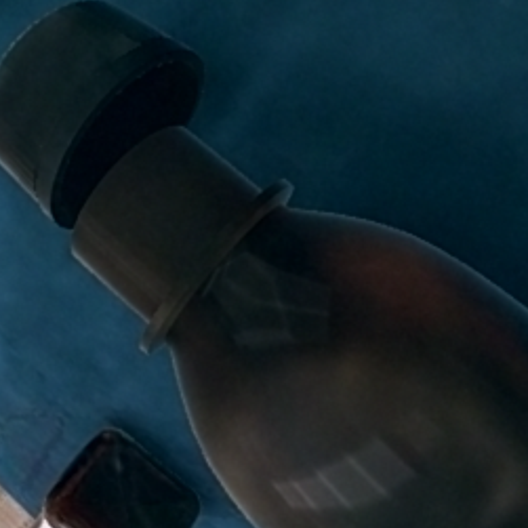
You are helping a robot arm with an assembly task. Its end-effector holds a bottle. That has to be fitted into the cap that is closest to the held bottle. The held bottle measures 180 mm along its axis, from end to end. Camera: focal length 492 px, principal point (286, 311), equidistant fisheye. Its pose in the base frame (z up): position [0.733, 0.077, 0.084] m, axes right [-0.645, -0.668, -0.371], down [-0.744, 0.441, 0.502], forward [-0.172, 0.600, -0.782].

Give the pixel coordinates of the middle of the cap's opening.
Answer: (133, 144)
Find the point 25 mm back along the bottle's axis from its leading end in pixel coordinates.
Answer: (256, 303)
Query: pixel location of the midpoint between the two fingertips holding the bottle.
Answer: (503, 476)
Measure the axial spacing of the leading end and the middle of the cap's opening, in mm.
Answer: 3
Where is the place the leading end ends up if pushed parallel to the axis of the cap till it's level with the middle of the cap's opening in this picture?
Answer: (117, 181)
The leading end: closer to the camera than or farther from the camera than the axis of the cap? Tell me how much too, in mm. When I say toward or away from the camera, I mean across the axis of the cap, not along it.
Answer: 4 mm farther
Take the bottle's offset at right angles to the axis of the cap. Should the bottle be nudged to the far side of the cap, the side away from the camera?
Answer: No
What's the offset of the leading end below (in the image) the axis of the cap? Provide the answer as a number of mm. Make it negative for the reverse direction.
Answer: 6
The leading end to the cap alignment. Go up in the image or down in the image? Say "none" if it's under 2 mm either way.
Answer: up
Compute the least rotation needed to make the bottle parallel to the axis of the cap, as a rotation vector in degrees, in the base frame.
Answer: [0, 0, 1]
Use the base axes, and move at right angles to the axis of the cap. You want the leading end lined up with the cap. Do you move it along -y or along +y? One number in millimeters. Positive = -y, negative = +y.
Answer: 7
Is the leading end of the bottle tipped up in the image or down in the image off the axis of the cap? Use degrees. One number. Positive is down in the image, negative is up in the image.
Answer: -1.3
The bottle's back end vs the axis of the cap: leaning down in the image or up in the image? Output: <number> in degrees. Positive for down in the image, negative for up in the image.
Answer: 1.3
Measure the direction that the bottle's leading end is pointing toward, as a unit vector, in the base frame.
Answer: [0.98, 0.18, -0.01]
